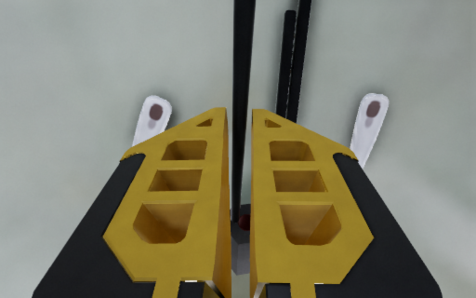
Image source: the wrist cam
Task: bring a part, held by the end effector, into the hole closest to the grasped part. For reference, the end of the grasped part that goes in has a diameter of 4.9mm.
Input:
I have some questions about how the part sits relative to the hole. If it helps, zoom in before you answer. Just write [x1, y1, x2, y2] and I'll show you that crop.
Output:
[200, 170, 300, 270]
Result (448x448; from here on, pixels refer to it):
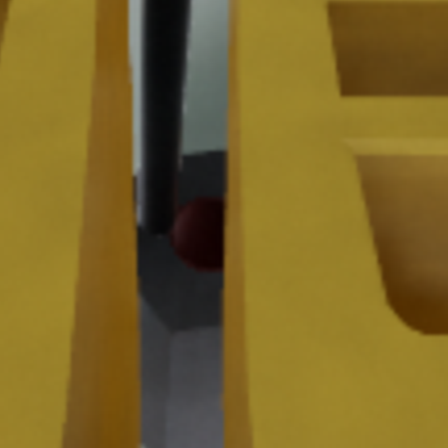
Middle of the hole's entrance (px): [210, 233]
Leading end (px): [157, 225]
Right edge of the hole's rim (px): [248, 236]
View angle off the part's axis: 36 deg
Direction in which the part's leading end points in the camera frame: [-0.03, 0.77, 0.63]
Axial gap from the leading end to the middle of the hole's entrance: 1.4 mm
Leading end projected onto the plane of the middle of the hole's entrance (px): [157, 231]
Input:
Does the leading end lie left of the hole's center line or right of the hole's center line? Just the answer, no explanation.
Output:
Left
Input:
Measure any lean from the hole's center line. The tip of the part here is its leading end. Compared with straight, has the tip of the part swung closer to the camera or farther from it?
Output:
closer
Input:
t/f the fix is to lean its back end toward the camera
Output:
true
